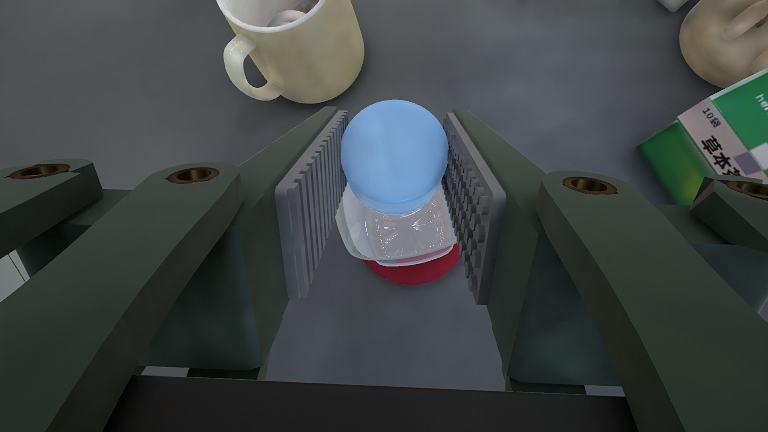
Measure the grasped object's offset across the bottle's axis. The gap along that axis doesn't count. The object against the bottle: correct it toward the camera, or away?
away
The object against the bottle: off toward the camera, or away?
toward the camera
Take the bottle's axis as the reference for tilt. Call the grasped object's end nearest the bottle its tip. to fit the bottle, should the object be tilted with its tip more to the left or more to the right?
right
